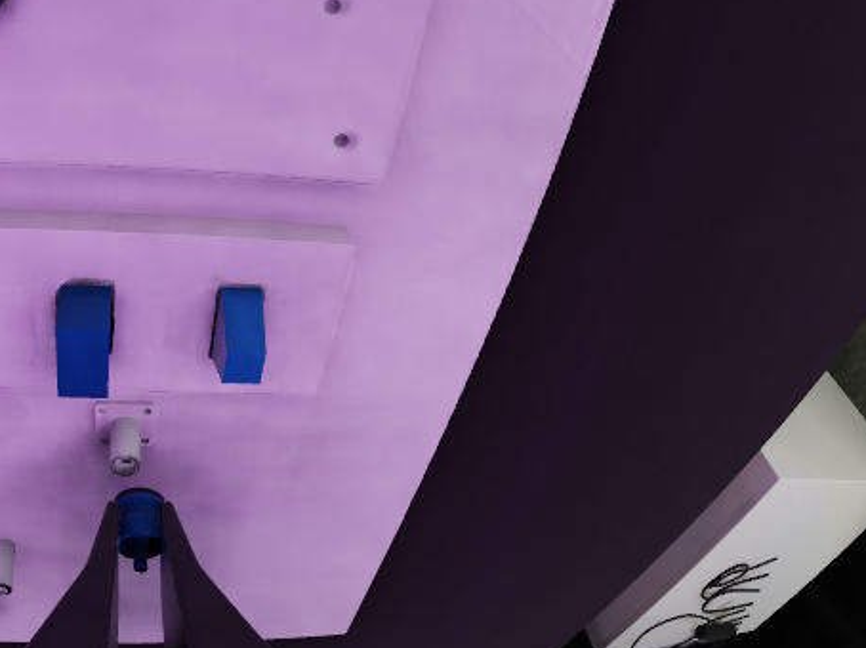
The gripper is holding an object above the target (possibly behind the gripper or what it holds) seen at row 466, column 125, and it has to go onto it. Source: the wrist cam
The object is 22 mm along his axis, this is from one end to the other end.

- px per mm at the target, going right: 3.6
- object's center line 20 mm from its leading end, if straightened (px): [141, 563]
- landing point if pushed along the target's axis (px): [138, 478]
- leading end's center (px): [139, 502]

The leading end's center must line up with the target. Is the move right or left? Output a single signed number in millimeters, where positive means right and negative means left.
-3.5

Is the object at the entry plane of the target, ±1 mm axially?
no

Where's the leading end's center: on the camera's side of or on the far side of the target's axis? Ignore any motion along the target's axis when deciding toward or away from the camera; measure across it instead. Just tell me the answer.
far side
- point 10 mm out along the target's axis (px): [125, 495]

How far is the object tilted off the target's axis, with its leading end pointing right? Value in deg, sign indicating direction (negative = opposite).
+0.9
